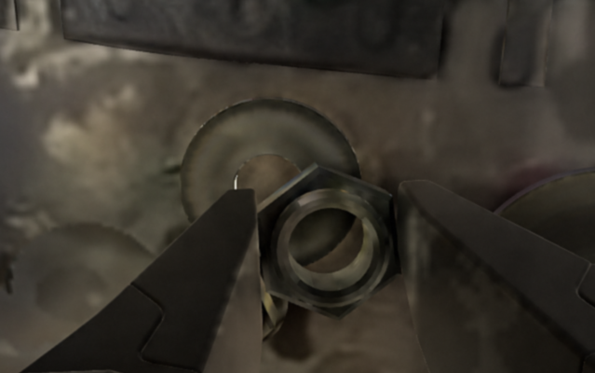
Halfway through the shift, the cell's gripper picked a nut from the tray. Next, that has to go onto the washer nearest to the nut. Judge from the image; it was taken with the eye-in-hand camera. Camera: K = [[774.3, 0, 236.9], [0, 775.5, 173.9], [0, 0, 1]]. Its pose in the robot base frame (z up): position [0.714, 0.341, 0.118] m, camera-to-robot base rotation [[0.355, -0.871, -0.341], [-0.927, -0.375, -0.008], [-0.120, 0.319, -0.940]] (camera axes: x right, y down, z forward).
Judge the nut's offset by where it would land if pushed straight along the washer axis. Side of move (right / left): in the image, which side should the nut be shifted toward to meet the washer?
Left
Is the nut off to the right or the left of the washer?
It's off to the right.
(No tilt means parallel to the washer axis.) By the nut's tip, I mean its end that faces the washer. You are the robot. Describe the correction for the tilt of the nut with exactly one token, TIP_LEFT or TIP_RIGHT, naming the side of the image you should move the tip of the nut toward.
TIP_RIGHT
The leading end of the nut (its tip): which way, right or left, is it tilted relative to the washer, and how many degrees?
Left, 4°
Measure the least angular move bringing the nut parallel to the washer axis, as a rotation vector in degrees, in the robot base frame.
[-1, -13, 0]
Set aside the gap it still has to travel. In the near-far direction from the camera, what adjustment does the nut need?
Move it nearer the camera.
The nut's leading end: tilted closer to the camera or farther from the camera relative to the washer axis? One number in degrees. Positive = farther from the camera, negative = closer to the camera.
12
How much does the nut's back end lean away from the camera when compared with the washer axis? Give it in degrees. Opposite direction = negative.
-12
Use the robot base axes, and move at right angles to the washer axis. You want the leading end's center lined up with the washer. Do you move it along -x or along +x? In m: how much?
+x, 0.0017 m
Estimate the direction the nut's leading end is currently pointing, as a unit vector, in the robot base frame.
[-0.22, 0.02, -0.98]
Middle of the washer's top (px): (269, 189)
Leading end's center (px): (324, 235)
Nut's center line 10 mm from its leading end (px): (330, 250)
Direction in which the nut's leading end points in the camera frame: [0.03, -0.13, 0.99]
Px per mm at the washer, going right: 6.3
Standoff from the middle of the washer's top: 0.0053 m
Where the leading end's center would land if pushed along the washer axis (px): (325, 222)
